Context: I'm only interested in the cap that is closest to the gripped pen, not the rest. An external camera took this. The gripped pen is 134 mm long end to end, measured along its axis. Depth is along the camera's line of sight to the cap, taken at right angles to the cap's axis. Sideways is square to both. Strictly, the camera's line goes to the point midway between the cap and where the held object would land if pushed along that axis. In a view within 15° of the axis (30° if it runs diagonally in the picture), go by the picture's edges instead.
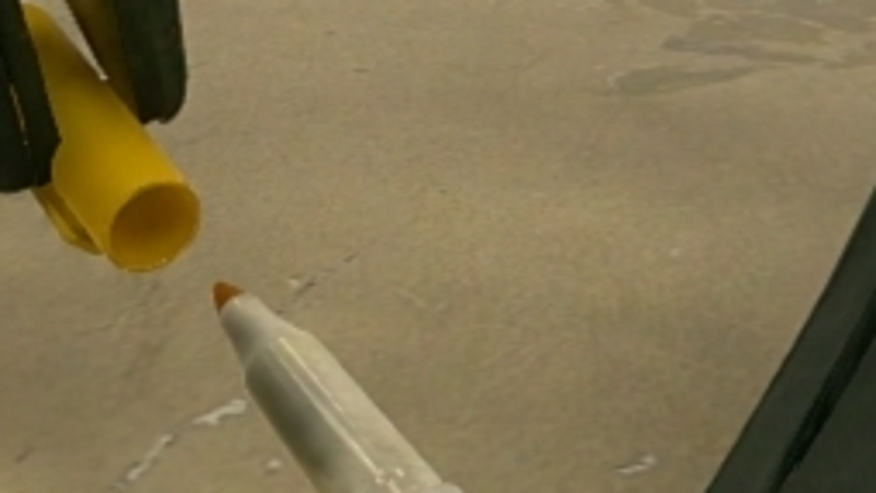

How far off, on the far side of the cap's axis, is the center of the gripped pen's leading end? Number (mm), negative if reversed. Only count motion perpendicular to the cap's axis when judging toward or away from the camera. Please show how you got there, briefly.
Leading end at (217, 285), cap at (153, 227)
Gap along the axis ≈ 9.2 mm
Pushed straight in, it lands at (176, 233)
Its miss has a component of 19.6 px further from the camera
Scale that way ≈ 7.47 px/mm
Offset = 19.6 / 7.47 = 2.6 mm
Answer: 2.6
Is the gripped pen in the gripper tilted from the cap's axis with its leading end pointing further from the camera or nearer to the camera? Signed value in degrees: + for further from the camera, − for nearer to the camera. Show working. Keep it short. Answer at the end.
If it were straight, the gripped pen would be seen about 45° from end-on
It's seen about 45° from end-on
Its back end leans 45 - 45 = 0°
Answer: 0
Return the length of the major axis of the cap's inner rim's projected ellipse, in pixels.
95
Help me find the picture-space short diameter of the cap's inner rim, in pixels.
70
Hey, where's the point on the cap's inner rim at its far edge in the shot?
(174, 254)
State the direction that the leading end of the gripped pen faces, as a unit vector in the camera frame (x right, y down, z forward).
[-0.40, -0.46, 0.79]
